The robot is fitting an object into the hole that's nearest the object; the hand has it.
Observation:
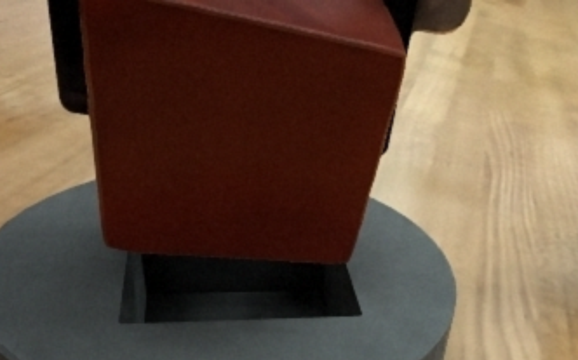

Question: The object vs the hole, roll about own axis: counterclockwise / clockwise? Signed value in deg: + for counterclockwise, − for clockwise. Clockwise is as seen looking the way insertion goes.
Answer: 1
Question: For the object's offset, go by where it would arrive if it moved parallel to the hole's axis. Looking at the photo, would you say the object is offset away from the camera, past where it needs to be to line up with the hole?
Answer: Yes
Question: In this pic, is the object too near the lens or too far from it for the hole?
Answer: Too far
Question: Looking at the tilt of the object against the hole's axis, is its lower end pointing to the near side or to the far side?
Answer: Far side
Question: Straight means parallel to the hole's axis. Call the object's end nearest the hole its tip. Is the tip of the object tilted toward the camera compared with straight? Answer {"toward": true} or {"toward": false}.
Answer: {"toward": false}
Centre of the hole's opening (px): (241, 257)
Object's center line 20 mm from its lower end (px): (235, 112)
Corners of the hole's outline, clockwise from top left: (133, 206), (328, 211), (362, 315), (117, 324)
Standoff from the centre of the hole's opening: 16 mm
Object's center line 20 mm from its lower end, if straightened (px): (225, 102)
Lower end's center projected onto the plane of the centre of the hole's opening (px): (231, 248)
